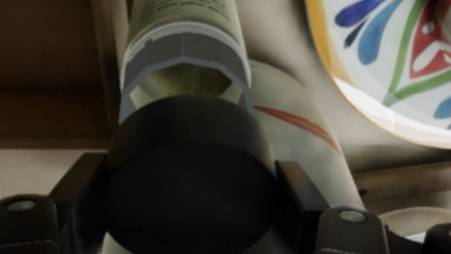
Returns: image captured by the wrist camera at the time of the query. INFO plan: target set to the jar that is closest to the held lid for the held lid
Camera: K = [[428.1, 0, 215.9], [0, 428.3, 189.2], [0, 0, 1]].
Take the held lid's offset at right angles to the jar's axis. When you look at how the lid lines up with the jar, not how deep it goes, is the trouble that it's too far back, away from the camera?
Yes
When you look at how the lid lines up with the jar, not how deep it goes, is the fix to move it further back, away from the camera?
No
